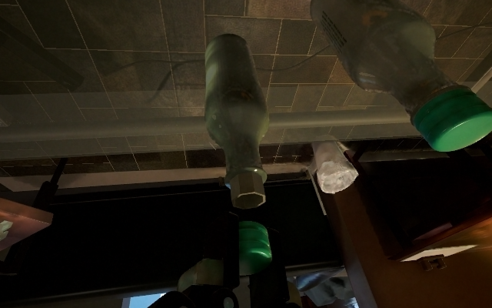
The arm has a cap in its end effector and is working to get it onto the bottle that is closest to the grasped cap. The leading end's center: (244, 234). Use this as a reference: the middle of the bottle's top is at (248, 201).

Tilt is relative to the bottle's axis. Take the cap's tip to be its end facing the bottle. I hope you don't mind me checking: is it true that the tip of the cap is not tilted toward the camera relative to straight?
Yes

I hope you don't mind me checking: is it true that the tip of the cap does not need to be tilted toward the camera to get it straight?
No
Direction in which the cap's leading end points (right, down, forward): [-0.10, -0.61, 0.79]
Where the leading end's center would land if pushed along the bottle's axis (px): (241, 208)
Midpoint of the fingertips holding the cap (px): (242, 230)

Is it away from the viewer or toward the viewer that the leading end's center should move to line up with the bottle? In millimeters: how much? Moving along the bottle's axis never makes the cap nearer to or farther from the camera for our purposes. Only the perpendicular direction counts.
8 mm toward

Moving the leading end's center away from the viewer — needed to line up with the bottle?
No
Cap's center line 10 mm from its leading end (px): (246, 251)
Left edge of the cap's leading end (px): (221, 238)
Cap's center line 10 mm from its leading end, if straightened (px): (246, 253)
